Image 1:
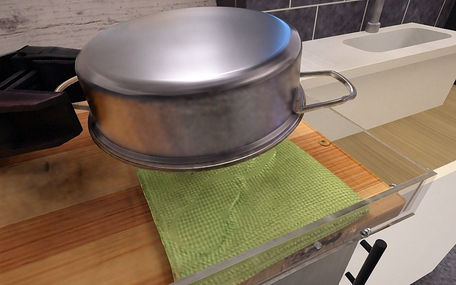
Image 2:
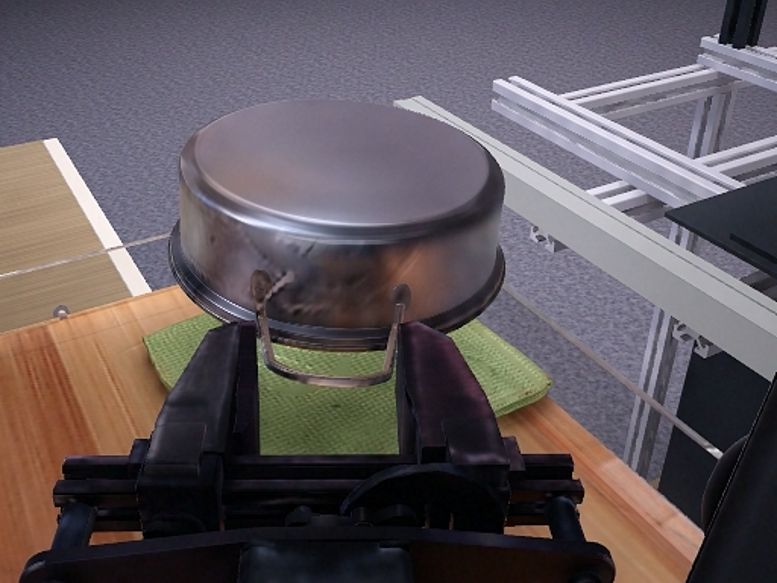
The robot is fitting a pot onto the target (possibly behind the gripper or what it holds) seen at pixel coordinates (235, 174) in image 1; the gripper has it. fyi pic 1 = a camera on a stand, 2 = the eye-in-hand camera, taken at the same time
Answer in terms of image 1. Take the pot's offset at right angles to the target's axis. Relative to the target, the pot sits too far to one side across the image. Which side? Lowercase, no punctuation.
left

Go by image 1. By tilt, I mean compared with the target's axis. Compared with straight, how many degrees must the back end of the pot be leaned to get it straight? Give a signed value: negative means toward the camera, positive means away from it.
+5°

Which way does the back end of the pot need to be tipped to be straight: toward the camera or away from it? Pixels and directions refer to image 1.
The back end needs to be tipped away from the camera.

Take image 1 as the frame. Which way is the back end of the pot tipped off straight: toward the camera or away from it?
The back end is tipped toward the camera.
